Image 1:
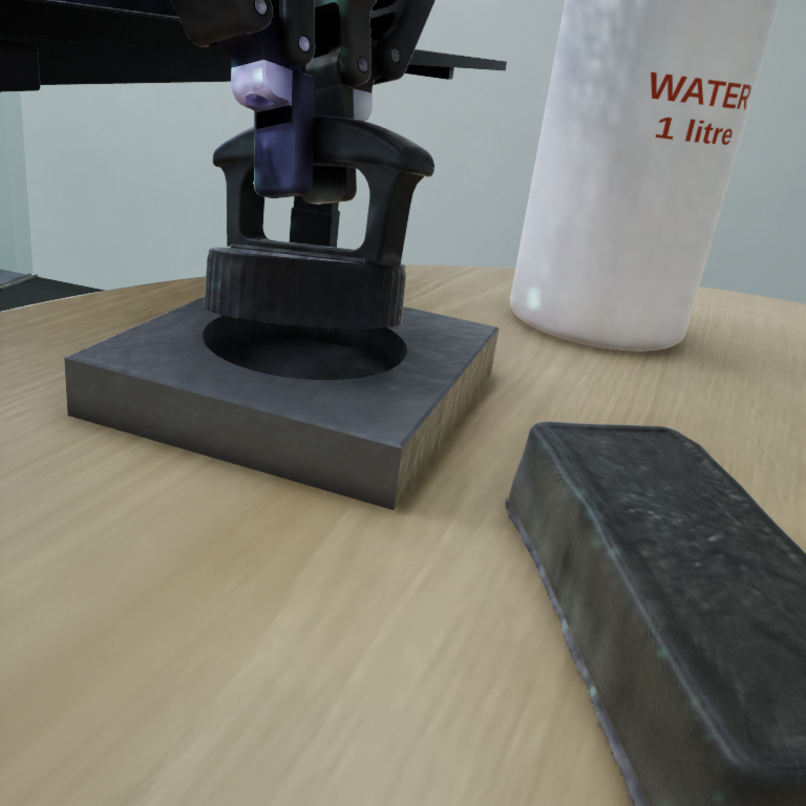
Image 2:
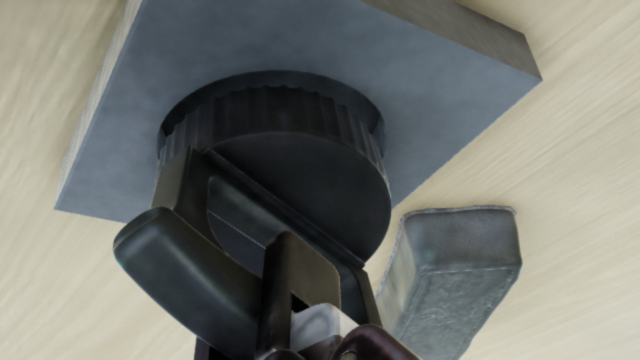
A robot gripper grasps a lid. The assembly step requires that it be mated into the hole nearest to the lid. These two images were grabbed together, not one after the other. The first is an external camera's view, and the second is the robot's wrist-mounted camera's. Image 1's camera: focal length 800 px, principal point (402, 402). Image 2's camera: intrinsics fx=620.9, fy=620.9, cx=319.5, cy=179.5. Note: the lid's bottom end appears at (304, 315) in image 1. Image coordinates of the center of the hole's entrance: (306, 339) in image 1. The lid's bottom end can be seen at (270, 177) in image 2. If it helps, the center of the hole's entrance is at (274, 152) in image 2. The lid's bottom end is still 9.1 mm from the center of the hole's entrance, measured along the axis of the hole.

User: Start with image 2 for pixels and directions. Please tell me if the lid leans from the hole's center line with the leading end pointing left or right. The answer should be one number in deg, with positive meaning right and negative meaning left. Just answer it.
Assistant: 0
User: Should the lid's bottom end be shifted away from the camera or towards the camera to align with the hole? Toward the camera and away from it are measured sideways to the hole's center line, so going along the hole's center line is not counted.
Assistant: towards
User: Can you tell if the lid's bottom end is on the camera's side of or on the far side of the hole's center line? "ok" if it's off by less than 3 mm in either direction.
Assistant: ok
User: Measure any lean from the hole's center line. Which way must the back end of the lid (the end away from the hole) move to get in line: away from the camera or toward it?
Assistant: Away from the camera
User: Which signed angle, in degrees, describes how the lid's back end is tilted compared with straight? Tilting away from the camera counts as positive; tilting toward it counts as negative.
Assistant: -13°
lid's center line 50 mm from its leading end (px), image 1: (313, 169)
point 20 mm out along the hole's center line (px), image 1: (310, 285)
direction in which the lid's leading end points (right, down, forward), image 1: [-0.09, 0.98, 0.20]
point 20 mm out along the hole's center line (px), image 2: (277, 204)
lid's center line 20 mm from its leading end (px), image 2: (274, 223)
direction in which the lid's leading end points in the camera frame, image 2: [-0.10, -0.66, 0.74]
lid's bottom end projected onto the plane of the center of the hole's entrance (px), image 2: (269, 154)
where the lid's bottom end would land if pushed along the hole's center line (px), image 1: (302, 339)
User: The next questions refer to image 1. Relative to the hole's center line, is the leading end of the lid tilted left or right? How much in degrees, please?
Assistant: right, 1 deg
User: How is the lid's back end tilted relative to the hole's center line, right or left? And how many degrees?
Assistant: left, 1 deg
